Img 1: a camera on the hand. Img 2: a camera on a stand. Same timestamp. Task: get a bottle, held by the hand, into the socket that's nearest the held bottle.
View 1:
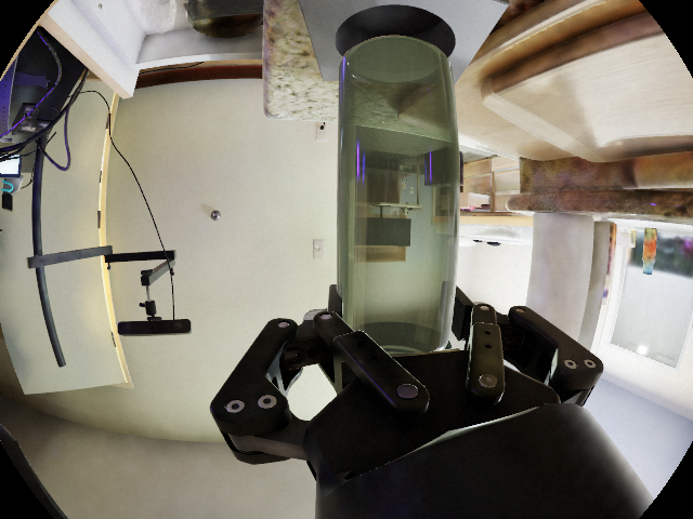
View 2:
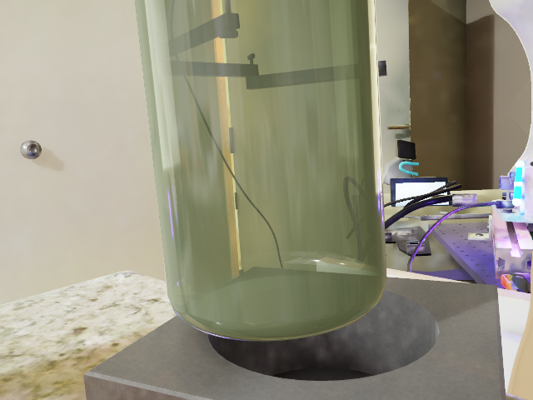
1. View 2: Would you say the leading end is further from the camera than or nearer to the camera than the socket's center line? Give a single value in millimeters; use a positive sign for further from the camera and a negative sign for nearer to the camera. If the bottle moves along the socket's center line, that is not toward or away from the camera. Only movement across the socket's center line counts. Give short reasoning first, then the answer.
View 2: leading end at (278, 301), socket at (319, 320)
View 1: leading end at (394, 62), socket at (395, 44)
Let g be the gap along the axis, d the offset away from view 2's camera, and s the offset to the right in view 2
s ≈ -12.9 mm
In view 2 it looks 6.2 mm out along the axis: 0.92 g + 0.4 d + 0.02 s = 6.2
In view 1 it looks -1.1 mm across the axis (right is positive): -0.97 d - 0.25 s = -1.1
Solving: g = 5.1 mm, d = 4.5 mm
=> 4.5
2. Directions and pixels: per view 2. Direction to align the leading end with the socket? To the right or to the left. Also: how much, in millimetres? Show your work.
Leading end at (278, 301), socket at (319, 320)
Gap along the axis ≈ 5.1 mm
Pushed straight in, it lands at (279, 316)
Its miss has a component of 40.5 px to the left
Scale that way ≈ 3.13 px/mm
Offset = 40.5 / 3.13 = 12.9 mm
=> Right, 12.9 mm
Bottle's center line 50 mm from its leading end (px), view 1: (397, 133)
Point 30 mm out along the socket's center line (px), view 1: (397, 84)
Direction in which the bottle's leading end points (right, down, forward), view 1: [0.01, -0.99, -0.15]
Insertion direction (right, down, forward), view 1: [0.02, -0.99, -0.13]
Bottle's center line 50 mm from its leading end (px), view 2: (266, 146)
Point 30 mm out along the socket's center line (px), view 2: (315, 226)
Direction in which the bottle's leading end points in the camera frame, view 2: [0.08, 0.99, 0.14]
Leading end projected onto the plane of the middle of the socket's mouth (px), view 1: (394, 56)
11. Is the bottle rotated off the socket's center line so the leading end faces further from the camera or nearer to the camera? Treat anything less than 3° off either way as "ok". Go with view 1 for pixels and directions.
ok
